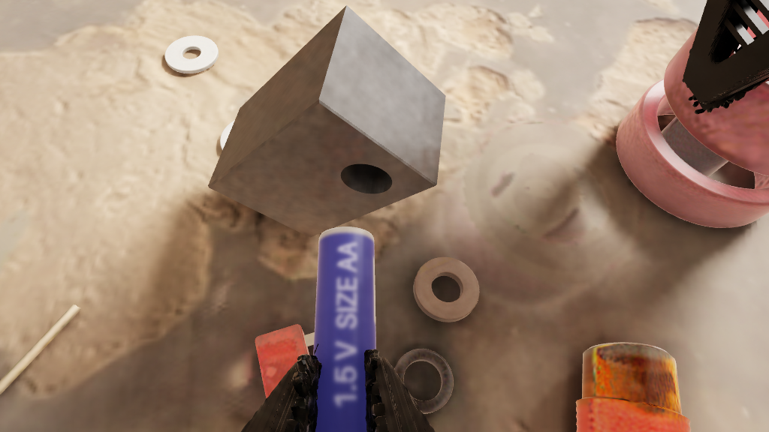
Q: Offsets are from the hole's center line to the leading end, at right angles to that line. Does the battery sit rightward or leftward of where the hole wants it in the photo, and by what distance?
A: Leftward, 2.5 mm

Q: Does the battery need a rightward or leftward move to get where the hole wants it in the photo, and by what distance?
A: Rightward, 2.5 mm

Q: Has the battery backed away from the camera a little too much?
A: No

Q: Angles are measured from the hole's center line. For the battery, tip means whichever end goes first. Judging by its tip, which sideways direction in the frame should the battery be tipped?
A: Right

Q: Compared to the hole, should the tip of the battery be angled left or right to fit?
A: Right.
